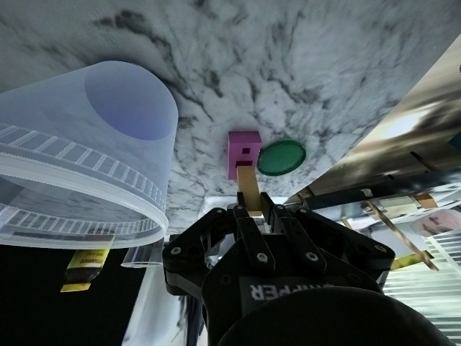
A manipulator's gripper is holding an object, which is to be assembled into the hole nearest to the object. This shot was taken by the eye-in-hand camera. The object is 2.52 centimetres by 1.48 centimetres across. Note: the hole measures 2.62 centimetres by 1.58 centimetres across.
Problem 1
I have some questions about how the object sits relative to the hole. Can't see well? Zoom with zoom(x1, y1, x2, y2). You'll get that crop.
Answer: zoom(180, 120, 280, 220)
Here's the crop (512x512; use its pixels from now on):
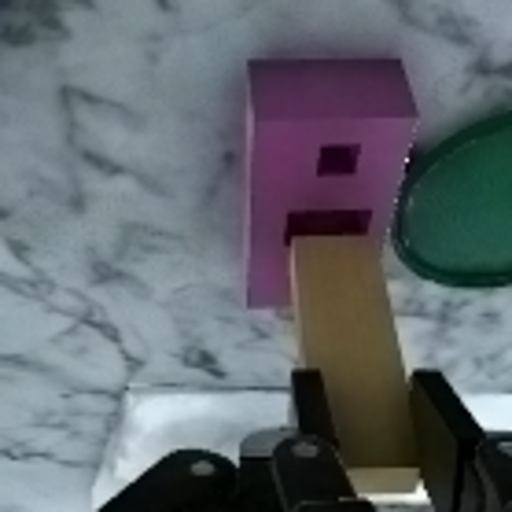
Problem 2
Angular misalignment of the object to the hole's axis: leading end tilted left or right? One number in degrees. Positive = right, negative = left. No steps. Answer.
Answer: +1
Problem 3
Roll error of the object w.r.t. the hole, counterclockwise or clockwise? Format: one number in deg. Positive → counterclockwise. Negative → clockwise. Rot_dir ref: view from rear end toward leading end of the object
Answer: +1
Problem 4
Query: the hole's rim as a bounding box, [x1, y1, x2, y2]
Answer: [283, 209, 373, 246]
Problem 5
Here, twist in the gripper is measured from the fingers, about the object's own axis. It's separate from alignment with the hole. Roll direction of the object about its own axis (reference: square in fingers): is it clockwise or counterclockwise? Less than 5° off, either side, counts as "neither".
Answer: neither
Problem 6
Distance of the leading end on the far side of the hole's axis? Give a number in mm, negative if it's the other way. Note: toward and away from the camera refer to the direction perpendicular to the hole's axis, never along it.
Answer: +1.6
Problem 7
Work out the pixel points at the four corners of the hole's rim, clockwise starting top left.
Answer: [287, 211], [373, 209], [365, 243], [283, 246]
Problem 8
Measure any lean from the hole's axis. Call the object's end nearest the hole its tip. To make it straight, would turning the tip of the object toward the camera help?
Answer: Yes
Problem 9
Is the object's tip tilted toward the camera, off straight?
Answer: No.
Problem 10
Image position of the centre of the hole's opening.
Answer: [327, 228]
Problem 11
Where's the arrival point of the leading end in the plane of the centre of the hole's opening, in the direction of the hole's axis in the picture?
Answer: [328, 231]
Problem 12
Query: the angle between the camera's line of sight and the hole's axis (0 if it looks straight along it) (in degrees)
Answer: 49°
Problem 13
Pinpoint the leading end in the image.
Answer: [331, 251]
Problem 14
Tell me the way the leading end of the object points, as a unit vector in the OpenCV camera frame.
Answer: [-0.04, -0.75, 0.66]
